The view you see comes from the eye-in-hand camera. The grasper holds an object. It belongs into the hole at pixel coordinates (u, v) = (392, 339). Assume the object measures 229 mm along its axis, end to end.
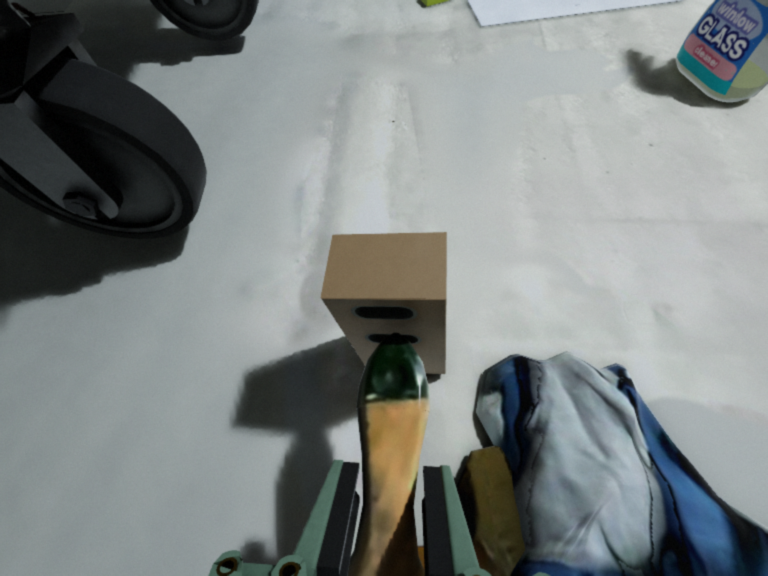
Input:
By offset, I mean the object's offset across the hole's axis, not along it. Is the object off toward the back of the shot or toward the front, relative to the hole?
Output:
Toward the front
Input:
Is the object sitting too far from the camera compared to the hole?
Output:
No
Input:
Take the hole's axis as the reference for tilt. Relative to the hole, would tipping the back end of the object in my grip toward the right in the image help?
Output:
No
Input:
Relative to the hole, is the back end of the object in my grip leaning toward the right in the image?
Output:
Yes
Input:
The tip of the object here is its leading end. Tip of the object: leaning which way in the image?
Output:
Left
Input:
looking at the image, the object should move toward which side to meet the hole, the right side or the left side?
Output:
the left side
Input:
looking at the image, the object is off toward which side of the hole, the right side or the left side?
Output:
the right side
